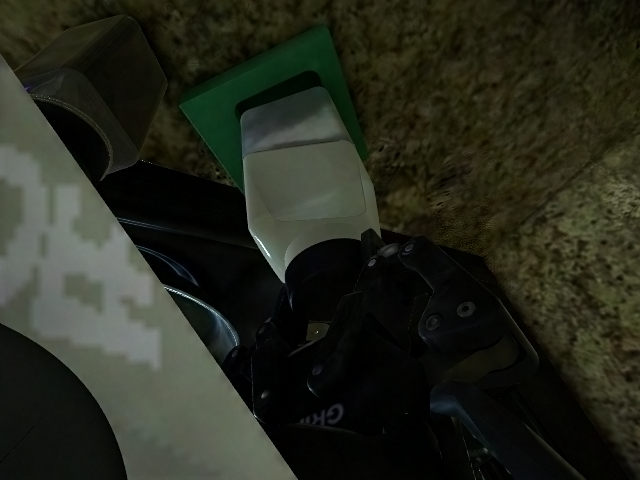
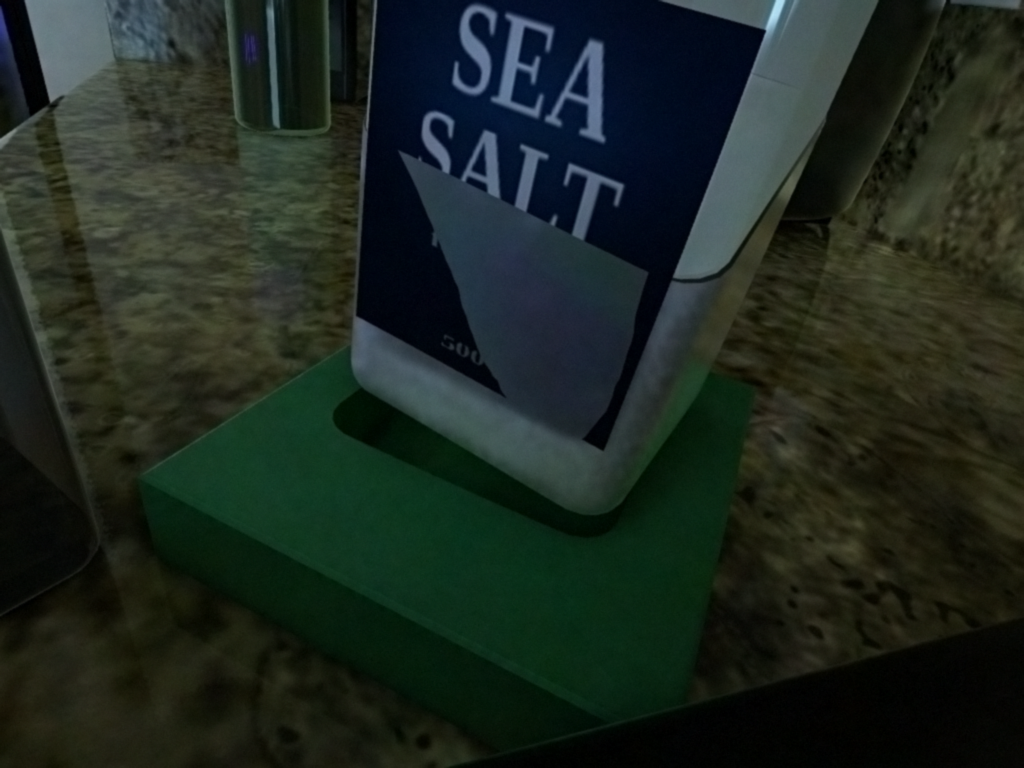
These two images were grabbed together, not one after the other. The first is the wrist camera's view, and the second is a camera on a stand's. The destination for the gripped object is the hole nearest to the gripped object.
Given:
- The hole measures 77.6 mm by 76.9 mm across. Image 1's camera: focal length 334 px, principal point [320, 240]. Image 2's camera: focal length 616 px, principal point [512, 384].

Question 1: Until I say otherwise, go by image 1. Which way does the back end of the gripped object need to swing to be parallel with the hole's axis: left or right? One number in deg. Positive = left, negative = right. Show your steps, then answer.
Leading end at [293, 136]
50 mm back along its center line: [303, 170]
If it were straight, that would be at [301, 167]
The difference has a component of 2.0 px right
At about 1.29 px/mm, that's 2.0 / 1.29 = 1.6 mm
Its back end leans asin(1.6 / 50) = 2° that way, so its leading end points left
Final answer: +2

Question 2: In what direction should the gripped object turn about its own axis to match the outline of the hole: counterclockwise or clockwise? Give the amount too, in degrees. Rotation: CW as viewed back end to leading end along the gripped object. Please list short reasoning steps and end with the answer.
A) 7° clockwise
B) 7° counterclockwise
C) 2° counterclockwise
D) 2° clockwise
Across its leading end, its midline runs from [254, 149] to [333, 122]
Matched to the hole, that would run from [256, 153] to [332, 118]
So it's rolled about 7° clockwise
Final answer: B

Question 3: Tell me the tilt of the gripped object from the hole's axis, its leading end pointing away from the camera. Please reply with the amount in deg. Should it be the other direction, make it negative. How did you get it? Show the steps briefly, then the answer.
If it were straight, the gripped object would be seen about 28° from end-on
It's seen about 32° from end-on
Its back end leans 32 - 28 = 4° farther from the camera, so its leading end points closer to the camera
Final answer: -4

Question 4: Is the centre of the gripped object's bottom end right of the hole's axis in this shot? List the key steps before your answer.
Leading end at [293, 136], hole at [291, 127]
Gap along the axis ≈ 7.2 mm
Pushed straight in, it lands at [292, 132]
Its miss has a component of 0.7 px right
Scale that way ≈ 1.13 px/mm
Offset = 0.7 / 1.13 = 0.6 mm
Final answer: yes

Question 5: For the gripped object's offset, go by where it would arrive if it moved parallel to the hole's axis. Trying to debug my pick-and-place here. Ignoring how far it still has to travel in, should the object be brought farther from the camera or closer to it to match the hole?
Closer
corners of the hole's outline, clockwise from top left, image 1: [228, 107], [315, 65], [345, 145], [271, 177]
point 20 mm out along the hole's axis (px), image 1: [293, 138]
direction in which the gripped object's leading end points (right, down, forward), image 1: [-0.20, -0.73, 0.65]
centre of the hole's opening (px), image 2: [516, 403]
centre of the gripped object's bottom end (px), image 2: [534, 387]
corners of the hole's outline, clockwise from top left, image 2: [312, 423], [462, 312], [678, 386], [604, 550]
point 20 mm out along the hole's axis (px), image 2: [526, 341]
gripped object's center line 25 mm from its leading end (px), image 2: [556, 306]
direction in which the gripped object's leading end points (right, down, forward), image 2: [-0.20, 0.82, 0.54]
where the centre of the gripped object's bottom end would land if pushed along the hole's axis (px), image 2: [530, 409]
